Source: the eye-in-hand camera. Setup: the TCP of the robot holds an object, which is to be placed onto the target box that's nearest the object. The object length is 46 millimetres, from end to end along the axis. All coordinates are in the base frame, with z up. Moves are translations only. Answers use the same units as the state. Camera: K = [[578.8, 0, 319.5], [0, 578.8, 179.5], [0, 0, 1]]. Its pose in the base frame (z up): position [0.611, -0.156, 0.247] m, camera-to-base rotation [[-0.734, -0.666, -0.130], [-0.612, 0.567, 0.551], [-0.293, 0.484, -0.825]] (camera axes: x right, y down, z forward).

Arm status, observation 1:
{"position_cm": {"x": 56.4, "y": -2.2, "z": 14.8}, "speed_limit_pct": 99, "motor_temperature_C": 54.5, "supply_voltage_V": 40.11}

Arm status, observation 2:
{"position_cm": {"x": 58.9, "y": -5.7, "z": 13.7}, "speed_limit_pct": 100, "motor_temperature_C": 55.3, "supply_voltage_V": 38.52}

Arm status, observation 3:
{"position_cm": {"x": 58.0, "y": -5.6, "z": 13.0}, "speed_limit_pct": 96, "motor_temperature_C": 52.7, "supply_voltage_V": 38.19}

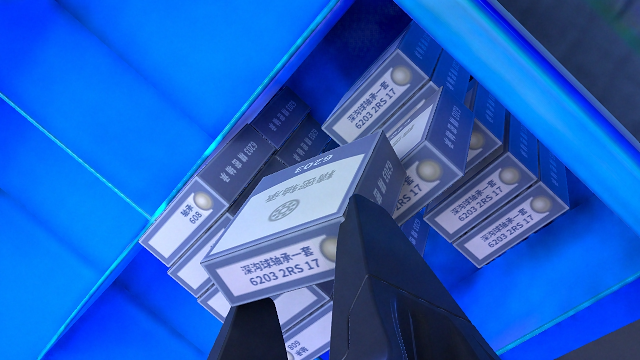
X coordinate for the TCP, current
58.0
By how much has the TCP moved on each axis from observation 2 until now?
{"x": -0.9, "y": 0.1, "z": -0.7}
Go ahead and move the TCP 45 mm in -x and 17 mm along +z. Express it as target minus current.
{"x": -4.5, "y": 0.0, "z": 1.7}
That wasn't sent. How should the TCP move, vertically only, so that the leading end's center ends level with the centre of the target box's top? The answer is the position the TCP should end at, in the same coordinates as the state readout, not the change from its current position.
{"x": 58.0, "y": -5.6, "z": 8.3}
